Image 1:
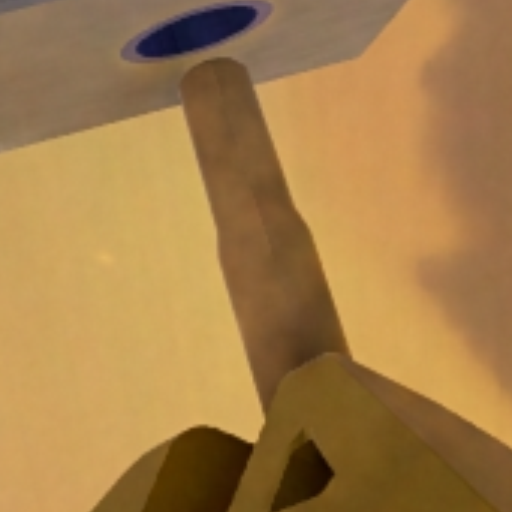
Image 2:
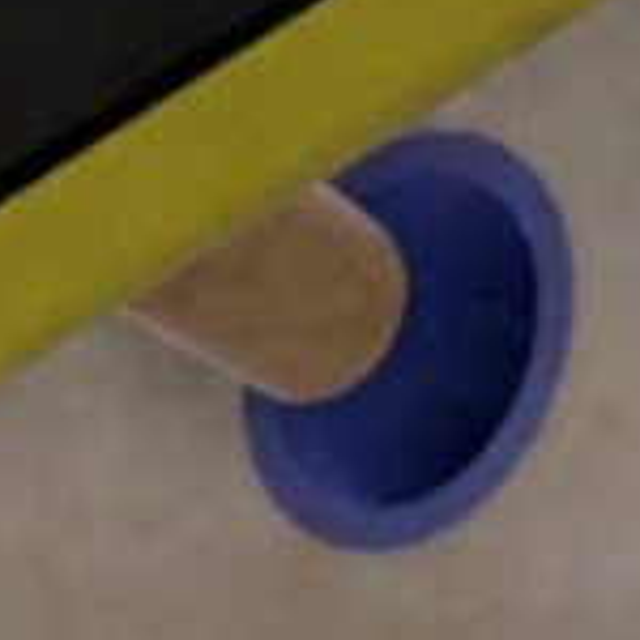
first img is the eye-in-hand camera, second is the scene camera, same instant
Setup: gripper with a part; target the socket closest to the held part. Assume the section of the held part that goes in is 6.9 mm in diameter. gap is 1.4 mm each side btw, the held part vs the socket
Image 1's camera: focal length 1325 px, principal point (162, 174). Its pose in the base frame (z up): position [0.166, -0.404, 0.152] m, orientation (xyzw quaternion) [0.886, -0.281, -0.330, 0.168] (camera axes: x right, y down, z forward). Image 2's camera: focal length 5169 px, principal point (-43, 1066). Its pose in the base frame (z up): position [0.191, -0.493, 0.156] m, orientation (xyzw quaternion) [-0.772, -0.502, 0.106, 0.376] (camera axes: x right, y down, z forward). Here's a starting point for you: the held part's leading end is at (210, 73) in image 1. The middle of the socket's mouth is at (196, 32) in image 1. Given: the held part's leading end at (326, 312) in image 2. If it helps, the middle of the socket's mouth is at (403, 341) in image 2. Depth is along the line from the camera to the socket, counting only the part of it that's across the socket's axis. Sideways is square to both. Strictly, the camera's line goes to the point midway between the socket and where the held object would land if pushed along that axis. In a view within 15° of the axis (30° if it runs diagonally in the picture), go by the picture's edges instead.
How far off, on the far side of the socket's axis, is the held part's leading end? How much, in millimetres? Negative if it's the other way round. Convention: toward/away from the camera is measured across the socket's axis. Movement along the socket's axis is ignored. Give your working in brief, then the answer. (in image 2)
Image 2: leading end at (326, 312), socket at (403, 341)
Image 1: leading end at (210, 73), socket at (196, 32)
Let g be the gap along the axis, d the offset away from image 2's camera, and s the offset downward in image 2
s ≈ 0.0 mm
In image 2 it looks 2.3 mm out along the axis: 0.69 g + 0.72 d = 2.3
In image 1 it looks 3.2 mm out along the axis: 0.96 g + 0.24 d + 0.12 s = 3.2
Solving: g = 3.3 mm, d = 0.0 mm
So: 0.0
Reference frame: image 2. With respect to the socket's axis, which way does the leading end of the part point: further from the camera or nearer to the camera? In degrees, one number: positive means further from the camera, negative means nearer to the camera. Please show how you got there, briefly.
If it were straight, the part would be seen about 44° from end-on
It's seen about 33° from end-on
Its rear end leans 44 - 33 = 11° nearer to the camera, so its leading end points further from the camera
So: 11
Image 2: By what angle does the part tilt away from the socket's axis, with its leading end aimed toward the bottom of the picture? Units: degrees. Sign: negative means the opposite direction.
6
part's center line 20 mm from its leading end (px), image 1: (287, 317)
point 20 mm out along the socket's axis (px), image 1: (276, 283)
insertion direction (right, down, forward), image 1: [-0.29, -0.94, 0.18]
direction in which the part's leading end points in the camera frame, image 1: [-0.25, -0.88, 0.39]
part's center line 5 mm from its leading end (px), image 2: (240, 257)
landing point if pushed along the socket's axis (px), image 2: (404, 342)
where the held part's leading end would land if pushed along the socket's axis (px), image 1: (197, 32)
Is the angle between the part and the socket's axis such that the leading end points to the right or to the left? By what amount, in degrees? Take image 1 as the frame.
0 degrees
